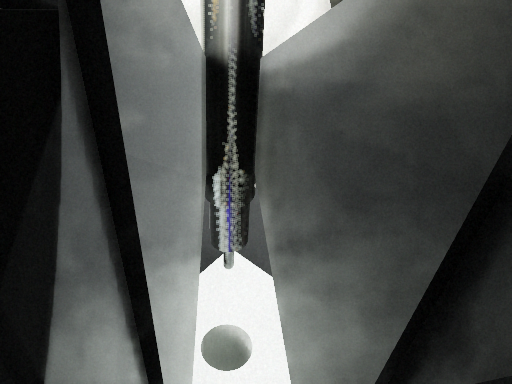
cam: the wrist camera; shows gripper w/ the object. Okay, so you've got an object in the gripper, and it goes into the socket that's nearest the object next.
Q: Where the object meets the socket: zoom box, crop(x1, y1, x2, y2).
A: crop(40, 104, 320, 384)
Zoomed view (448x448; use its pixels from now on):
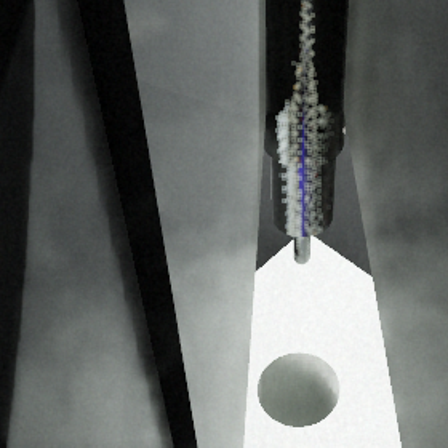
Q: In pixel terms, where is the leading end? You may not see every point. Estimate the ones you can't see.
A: (301, 261)
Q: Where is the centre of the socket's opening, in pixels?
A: (298, 388)
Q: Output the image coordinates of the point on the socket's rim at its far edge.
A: (299, 352)
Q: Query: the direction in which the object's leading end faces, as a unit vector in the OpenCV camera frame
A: [-0.05, 0.75, 0.66]
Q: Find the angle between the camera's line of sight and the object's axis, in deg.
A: 41°
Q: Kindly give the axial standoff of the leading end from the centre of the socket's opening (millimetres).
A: 24.2 mm
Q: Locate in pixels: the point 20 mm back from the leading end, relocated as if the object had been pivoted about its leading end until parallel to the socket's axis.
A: (304, 160)
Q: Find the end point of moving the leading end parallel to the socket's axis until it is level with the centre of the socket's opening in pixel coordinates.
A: (298, 357)
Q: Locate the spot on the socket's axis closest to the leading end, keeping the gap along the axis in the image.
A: (301, 294)
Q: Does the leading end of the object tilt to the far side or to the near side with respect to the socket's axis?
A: Near side
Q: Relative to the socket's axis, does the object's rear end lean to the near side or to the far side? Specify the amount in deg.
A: Far side, 4°
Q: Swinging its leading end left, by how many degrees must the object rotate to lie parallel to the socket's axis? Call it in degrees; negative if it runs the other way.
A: 0
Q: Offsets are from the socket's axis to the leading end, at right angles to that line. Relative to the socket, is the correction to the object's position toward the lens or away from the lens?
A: Toward the lens
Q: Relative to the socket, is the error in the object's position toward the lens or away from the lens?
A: Away from the lens
